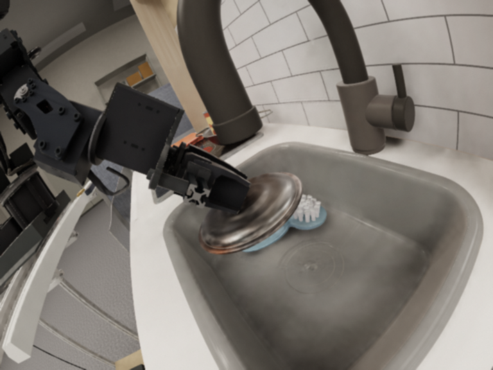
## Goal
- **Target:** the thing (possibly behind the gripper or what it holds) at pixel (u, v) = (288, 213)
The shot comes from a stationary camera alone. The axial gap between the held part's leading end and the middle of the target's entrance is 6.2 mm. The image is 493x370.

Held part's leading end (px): (247, 208)
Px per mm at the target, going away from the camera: 0.9
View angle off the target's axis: 50.6°
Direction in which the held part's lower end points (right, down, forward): [0.49, 0.78, 0.38]
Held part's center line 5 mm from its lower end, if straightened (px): (245, 203)
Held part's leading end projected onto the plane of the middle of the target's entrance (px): (250, 214)
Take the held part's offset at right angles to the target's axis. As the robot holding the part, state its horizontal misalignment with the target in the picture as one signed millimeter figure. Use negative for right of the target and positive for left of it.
+25.8 mm
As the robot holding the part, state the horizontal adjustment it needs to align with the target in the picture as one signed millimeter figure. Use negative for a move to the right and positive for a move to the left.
-25.8 mm
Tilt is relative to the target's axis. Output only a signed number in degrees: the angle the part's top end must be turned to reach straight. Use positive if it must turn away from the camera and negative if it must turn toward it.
-5.3
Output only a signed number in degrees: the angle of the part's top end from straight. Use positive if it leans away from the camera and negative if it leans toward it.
5.3
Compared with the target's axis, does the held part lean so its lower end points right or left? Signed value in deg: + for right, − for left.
5.8
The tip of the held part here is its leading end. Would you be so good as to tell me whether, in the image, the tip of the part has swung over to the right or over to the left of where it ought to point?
It has swung 5.8° over to the right.
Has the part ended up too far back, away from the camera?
Yes
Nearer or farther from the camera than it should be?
farther
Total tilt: 7.8°
